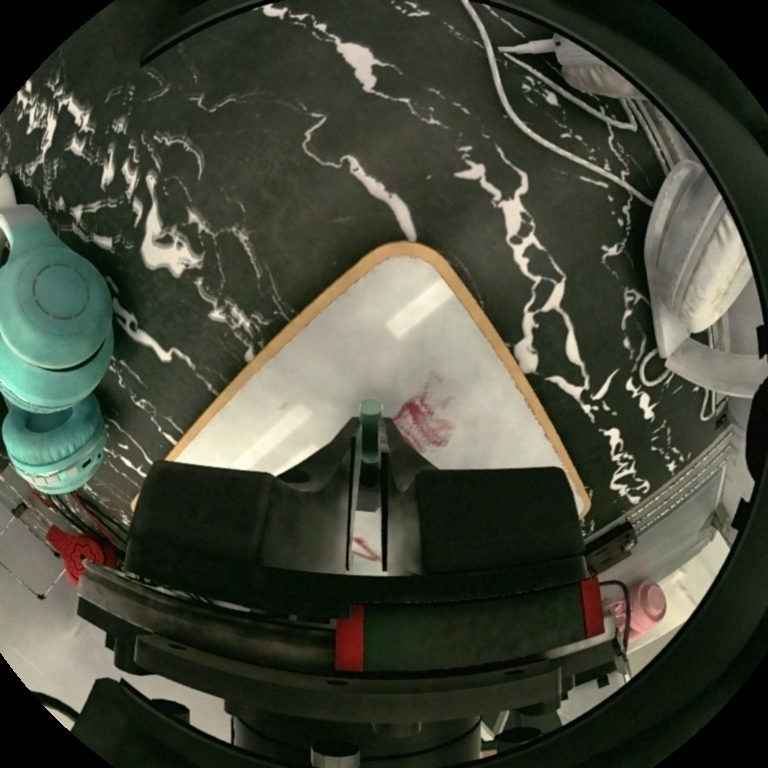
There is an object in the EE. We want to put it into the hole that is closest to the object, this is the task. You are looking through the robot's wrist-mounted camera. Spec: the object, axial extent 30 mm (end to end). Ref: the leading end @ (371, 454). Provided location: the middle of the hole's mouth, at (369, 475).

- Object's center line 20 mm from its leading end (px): (371, 423)
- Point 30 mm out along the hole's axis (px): (373, 444)
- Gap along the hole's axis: 20.9 mm
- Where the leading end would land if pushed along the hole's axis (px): (368, 475)
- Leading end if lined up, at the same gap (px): (371, 454)

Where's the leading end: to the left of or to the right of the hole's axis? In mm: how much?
0.4 mm left

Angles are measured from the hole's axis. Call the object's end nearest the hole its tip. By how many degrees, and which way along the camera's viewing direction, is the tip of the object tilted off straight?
12° toward the camera

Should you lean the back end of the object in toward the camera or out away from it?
toward

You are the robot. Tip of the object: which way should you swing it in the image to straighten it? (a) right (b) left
b

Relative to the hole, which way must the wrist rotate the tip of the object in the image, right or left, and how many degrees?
Left, 5 degrees
